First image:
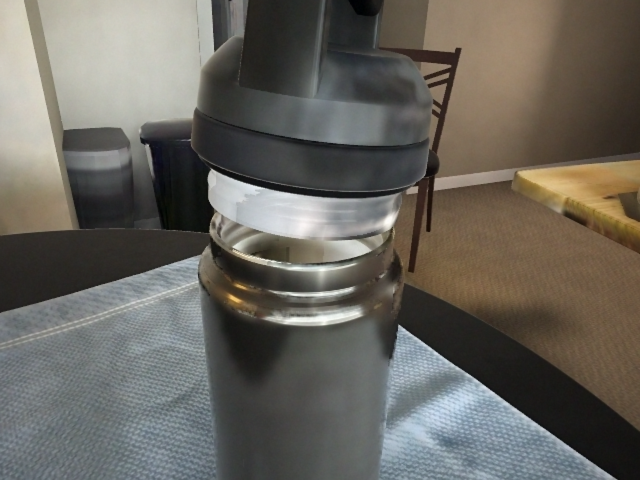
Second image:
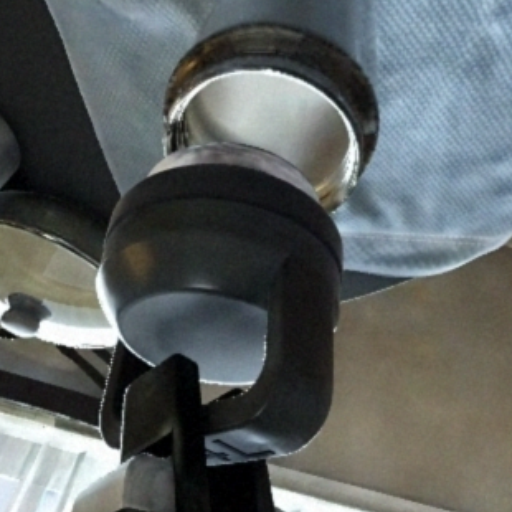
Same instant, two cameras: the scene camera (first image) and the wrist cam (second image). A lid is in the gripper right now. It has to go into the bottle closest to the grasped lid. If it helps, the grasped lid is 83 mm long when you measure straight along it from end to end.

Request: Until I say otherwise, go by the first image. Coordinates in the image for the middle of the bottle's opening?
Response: x=302, y=220

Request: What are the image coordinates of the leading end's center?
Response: x=304, y=201

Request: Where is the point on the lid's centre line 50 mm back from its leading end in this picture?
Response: x=321, y=53

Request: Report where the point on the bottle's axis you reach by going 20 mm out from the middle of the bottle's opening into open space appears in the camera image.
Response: x=303, y=173

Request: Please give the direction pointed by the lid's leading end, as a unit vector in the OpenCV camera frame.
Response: [-0.13, 0.91, 0.41]

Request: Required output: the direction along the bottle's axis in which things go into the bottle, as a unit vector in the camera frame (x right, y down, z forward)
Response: [-0.04, 0.90, 0.44]

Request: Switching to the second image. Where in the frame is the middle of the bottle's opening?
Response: x=257, y=163

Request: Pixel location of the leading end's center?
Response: x=229, y=216

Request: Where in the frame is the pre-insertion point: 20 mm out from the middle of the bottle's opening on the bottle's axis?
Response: x=248, y=199

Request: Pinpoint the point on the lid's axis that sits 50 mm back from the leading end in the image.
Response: x=211, y=336

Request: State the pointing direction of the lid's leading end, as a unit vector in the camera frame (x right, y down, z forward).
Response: [0.12, -0.73, 0.67]

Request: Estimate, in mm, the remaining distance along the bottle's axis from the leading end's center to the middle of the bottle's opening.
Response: 15.0 mm

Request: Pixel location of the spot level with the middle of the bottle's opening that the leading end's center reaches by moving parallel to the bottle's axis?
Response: x=237, y=190

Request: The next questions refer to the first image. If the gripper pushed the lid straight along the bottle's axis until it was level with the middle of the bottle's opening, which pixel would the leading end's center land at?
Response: x=303, y=238

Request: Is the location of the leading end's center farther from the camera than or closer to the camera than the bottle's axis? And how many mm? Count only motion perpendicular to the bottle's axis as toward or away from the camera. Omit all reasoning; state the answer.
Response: closer, 16.6 mm

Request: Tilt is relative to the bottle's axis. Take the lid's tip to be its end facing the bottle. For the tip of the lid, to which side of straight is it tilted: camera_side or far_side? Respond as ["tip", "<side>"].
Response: ["tip", "camera_side"]

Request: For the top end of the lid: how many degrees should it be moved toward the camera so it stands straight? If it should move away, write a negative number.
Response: +2°

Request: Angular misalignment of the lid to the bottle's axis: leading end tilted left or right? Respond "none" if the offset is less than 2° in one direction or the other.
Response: left

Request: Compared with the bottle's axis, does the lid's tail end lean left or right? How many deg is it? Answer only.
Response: right, 5°

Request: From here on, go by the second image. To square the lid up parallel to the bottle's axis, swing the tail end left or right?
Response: left

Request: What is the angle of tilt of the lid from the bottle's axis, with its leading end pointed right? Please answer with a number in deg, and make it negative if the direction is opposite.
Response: -5
